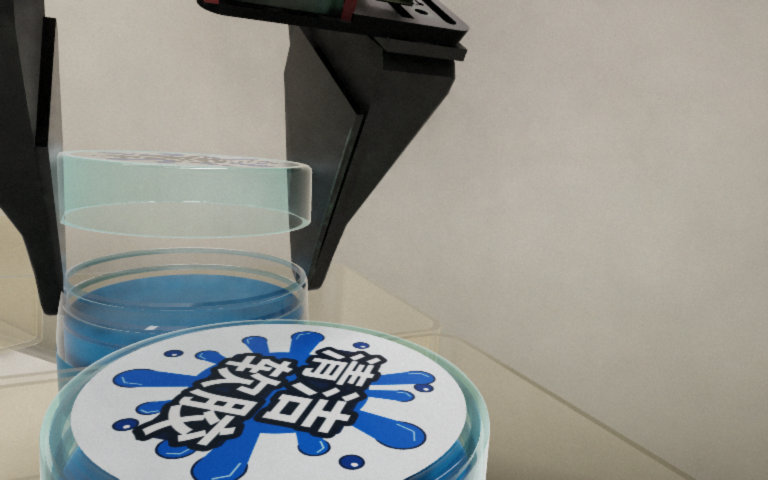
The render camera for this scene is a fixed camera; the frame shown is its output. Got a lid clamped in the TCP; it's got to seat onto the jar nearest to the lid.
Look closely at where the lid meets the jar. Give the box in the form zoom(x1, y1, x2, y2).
zoom(0, 40, 400, 440)
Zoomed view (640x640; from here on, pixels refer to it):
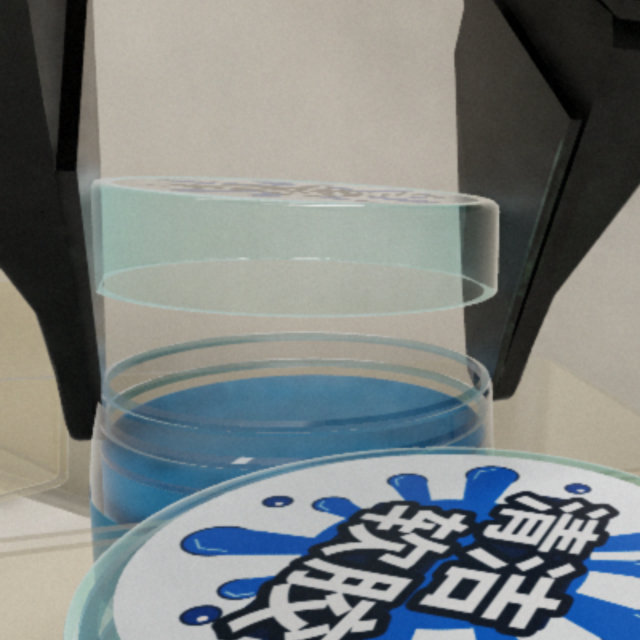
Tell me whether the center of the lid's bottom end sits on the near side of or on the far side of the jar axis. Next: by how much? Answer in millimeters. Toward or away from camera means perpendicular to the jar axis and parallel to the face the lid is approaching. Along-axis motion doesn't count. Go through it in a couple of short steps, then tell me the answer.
Lower end at (305, 282), jar at (306, 368)
Gap along the axis ≈ 14.5 mm
Pushed straight on, it lands at (304, 364)
Its miss has a component of 4.5 px to the far side
Scale that way ≈ 1.43 px/mm
Offset = 4.5 / 1.43 = 3.1 mm
So: Far side, 3.1 mm
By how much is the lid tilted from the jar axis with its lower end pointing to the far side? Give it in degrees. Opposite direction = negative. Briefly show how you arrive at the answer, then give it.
If it were straight, the lid would be seen about 81° from end-on
It's seen about 81° from end-on
Its back end leans 81 - 81 = 0°
So: 0
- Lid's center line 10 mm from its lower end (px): (305, 224)
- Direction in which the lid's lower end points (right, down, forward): [-0.07, 0.98, 0.17]
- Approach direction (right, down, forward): [-0.07, 0.98, 0.19]
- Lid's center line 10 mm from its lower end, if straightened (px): (305, 224)
